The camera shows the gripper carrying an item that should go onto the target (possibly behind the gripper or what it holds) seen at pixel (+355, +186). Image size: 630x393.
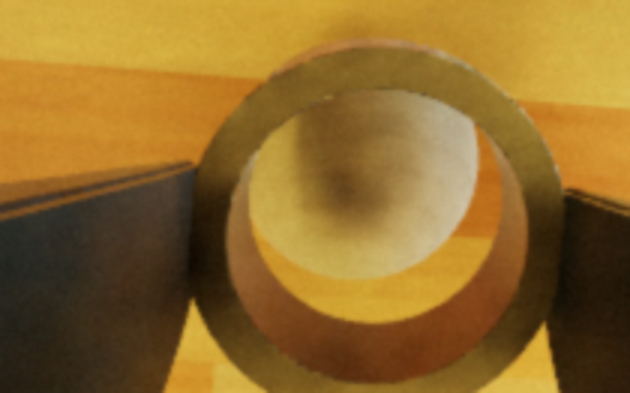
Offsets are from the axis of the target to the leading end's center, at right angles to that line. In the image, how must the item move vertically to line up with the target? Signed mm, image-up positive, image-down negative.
-1.8 mm
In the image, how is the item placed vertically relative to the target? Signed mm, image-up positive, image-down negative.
+1.8 mm
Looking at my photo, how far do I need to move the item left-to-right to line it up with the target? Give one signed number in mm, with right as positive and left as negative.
-3.1 mm
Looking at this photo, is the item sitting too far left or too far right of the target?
It's sitting too far right.
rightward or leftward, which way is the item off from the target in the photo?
rightward
